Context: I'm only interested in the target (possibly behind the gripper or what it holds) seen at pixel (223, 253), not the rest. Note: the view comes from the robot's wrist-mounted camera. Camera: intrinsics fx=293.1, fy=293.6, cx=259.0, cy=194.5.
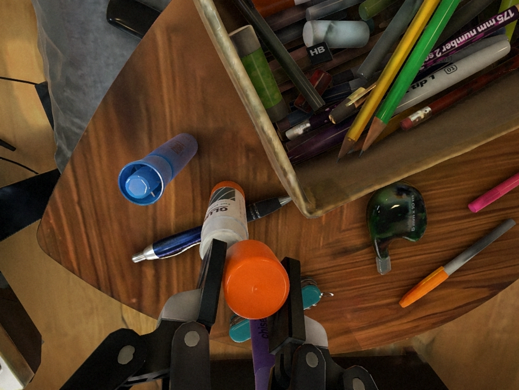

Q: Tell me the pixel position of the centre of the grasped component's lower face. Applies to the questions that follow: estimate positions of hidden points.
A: (248, 266)

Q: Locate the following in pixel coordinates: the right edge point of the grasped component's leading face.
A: (276, 264)

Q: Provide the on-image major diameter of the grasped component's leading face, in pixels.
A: 57 px

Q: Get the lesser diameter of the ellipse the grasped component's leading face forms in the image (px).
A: 53 px

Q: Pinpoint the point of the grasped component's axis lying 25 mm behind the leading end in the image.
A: (259, 289)

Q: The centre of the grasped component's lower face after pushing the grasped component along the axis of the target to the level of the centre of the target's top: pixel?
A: (247, 258)

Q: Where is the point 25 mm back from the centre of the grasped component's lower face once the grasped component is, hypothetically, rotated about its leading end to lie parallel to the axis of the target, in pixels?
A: (251, 299)

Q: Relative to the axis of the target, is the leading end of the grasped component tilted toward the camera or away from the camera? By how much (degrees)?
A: away, 9°

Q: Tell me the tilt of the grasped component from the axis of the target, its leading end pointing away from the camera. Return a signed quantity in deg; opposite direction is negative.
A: +9

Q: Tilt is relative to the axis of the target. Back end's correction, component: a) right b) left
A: b

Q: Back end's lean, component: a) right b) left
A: a

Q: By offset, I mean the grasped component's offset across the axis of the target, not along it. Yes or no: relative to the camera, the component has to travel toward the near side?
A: Yes

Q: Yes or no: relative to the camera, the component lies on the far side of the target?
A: Yes

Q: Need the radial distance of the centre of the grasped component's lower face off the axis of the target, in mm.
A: 12.7 mm
